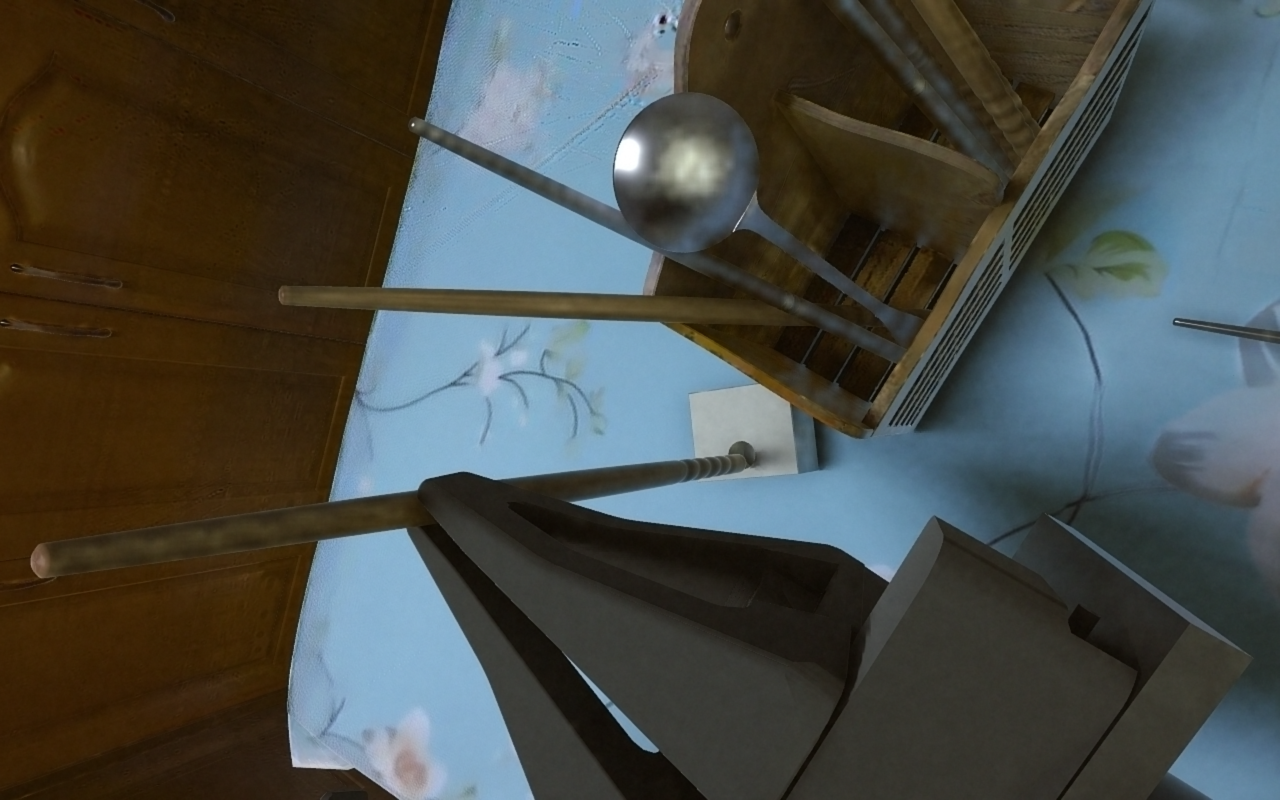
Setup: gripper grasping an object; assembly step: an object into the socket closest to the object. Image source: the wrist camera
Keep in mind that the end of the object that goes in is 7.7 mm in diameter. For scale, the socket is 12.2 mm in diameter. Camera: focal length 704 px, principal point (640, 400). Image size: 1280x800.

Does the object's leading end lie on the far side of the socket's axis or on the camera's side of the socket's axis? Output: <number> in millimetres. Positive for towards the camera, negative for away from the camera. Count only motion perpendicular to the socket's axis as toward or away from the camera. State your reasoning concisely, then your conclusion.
Leading end at (737, 463), socket at (741, 455)
Gap along the axis ≈ 12.2 mm
Pushed straight in, it lands at (747, 462)
Its miss has a component of 5.0 px towards the camera
Scale that way ≈ 2.22 px/mm
Offset = 5.0 / 2.22 = 2.3 mm
Answer: 2.3
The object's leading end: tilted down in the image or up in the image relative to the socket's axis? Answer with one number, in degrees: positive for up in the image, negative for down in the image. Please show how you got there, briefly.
Leading end at (737, 463)
50 mm back along its center line: (692, 469)
If it were straight, that would be at (689, 468)
The difference has a component of 1.5 px down in the image
At about 2.87 px/mm, that's 1.5 / 2.87 = 0.5 mm
Its back end leans asin(0.5 / 50) = 1° that way, so its leading end points up in the image
Answer: 1
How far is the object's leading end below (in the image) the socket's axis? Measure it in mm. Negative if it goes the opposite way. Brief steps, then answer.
Leading end at (737, 463), socket at (741, 455)
Gap along the axis ≈ 12.2 mm
Pushed straight in, it lands at (747, 462)
Its miss has a component of 7.5 px down in the image
Scale that way ≈ 2.34 px/mm
Offset = 7.5 / 2.34 = 3.2 mm
Answer: 3.2
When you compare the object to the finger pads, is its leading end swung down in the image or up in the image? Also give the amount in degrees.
Up, 1 degree
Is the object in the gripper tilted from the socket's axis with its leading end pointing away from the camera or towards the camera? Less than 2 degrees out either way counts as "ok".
ok
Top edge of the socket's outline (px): (740, 441)
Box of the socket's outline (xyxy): [728, 441, 755, 469]
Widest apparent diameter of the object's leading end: 19 px
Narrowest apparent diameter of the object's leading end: 18 px
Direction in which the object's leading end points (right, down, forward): [0.44, 0.04, 0.90]
